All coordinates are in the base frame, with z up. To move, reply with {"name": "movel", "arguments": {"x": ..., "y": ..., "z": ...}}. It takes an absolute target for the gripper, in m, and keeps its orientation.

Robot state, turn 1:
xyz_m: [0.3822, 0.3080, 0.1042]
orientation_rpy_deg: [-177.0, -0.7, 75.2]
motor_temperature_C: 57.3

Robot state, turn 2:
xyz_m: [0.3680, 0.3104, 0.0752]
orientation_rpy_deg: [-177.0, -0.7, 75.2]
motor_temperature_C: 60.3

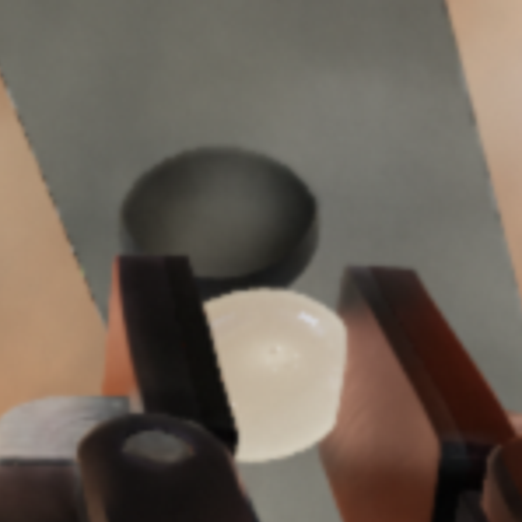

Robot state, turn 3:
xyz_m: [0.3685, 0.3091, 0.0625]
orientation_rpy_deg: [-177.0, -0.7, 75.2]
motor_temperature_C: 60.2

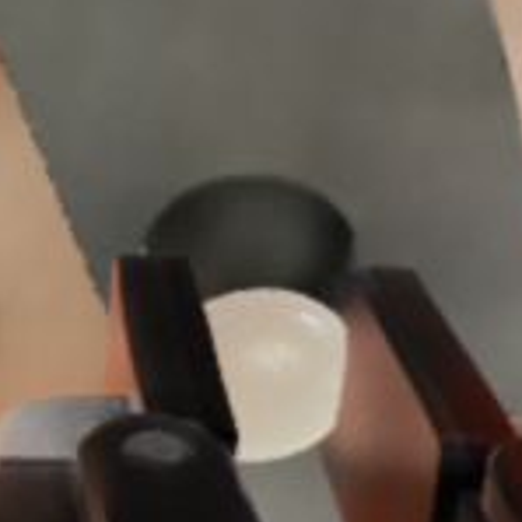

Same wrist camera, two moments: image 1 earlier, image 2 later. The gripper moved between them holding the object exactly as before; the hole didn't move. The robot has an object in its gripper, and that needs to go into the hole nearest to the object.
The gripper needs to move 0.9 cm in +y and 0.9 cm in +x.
{"name": "movel", "arguments": {"x": 0.3775, "y": 0.3181, "z": 0.0625}}
